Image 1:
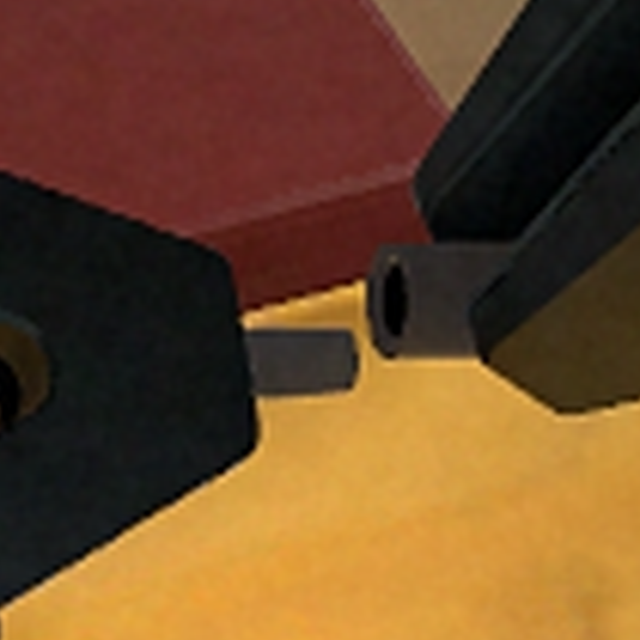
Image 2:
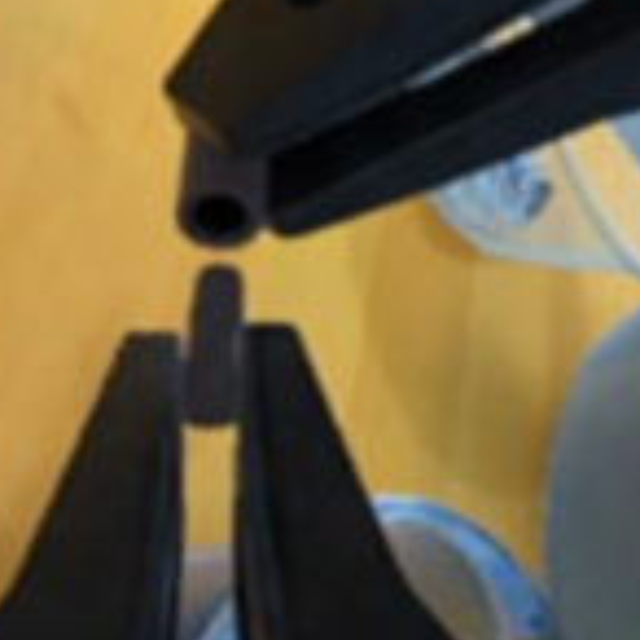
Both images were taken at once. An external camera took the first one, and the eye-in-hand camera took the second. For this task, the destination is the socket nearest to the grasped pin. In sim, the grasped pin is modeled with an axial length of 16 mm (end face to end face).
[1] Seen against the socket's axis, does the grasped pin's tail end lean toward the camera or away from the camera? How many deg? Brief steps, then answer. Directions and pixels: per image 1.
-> If it were straight, the grasped pin would be seen about 67° from end-on
It's seen about 68° from end-on
Its tail end leans 68 - 67 = 1° away from the camera, so its leading end points toward the camera
Final answer: Away, 1 degree
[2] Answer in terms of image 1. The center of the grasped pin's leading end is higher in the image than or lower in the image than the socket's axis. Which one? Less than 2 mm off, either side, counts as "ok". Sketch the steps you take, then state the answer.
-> Leading end at (347, 360), socket at (388, 301)
Gap along the axis ≈ 3.8 mm
Pushed straight in, it lands at (396, 359)
Its miss has a component of 58.1 px down in the image
Scale that way ≈ 14.04 px/mm
Offset = 58.1 / 14.04 = 4.1 mm
Final answer: Lower
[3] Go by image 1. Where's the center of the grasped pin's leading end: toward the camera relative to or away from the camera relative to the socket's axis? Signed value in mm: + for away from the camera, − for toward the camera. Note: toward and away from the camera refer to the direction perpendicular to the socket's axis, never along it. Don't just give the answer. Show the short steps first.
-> Image 1: leading end at (347, 360), socket at (388, 301)
Image 2: leading end at (220, 279), socket at (219, 219)
Let g be the gap along the axis, d the offset away from image 1's camera, and s the offset downward in image 1
s ≈ 4.1 mm
In image 1 it looks 2.9 mm out along the axis: 0.91 g + 0.4 d - 0.01 s = 2.9
In image 2 it looks 0.6 mm across the axis (right is positive): -0.98 d - 0.19 s = 0.6
Solving: g = 3.9 mm, d = -1.4 mm
Final answer: -1.4
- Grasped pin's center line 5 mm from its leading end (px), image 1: (281, 362)
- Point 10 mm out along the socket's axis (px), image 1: (259, 303)
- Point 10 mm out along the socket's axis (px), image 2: (212, 292)
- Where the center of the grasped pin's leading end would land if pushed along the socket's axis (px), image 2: (222, 251)
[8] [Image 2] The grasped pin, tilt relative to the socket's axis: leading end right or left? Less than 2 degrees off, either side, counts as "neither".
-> neither
